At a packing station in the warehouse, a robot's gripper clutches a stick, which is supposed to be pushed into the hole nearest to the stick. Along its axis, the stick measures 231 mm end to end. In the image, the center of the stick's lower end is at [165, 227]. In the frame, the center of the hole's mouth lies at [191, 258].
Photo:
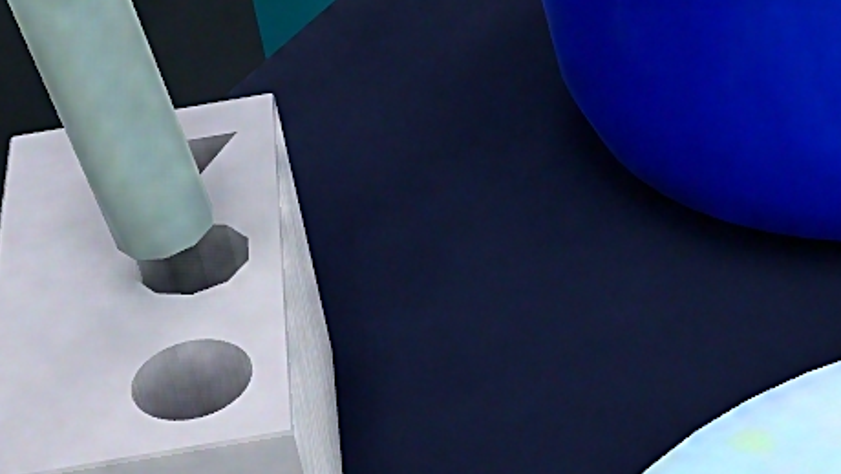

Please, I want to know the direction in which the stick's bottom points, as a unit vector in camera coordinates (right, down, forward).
[0.23, 0.73, 0.64]

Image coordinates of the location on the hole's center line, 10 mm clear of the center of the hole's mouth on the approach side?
[174, 194]

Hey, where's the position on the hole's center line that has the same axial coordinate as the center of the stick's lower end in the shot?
[180, 216]

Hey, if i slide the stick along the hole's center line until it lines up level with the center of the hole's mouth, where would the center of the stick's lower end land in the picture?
[177, 270]

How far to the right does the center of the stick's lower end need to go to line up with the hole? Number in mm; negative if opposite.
2.1

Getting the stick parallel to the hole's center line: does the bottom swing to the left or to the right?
Left

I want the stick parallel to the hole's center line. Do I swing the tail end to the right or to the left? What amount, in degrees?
Right, 6 degrees

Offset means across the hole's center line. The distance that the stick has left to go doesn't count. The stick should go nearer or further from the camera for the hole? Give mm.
Further, 1.7 mm.
